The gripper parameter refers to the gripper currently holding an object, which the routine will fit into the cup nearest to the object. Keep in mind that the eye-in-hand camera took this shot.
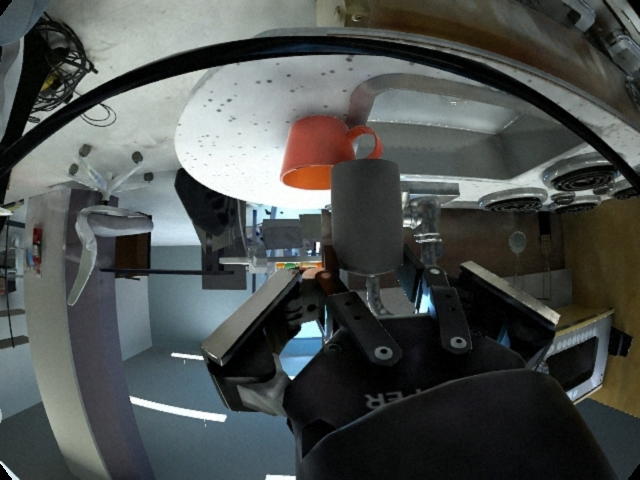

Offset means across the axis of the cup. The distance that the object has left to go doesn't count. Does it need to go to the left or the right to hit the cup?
left
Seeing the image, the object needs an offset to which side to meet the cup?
The left
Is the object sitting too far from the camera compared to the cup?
No
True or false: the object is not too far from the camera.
True
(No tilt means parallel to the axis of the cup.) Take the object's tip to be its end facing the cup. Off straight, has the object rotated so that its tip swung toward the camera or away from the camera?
Toward the camera
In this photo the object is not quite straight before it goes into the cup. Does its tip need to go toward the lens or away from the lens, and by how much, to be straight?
Away from the lens, 4°
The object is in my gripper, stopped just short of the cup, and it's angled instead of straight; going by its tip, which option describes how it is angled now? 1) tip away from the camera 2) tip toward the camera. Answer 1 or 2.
2
